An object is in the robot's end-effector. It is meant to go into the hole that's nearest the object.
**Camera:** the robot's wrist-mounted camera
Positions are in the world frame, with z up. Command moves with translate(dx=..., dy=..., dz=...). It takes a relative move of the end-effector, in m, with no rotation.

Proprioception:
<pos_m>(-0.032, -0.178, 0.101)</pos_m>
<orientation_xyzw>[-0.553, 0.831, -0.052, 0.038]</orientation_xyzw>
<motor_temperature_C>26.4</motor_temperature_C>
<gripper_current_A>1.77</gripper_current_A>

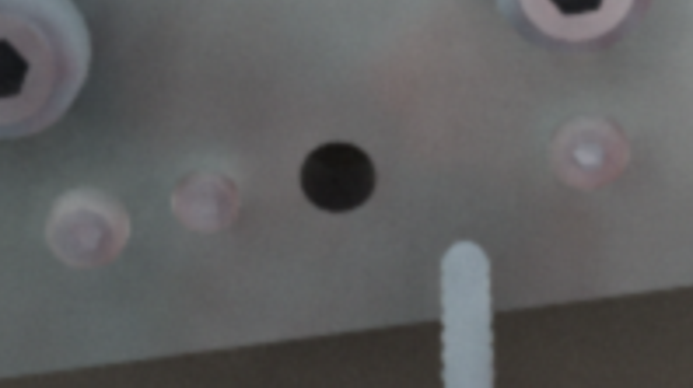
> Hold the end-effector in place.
translate(dx=0.000, dy=0.000, dz=0.000)
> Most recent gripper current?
1.77 A
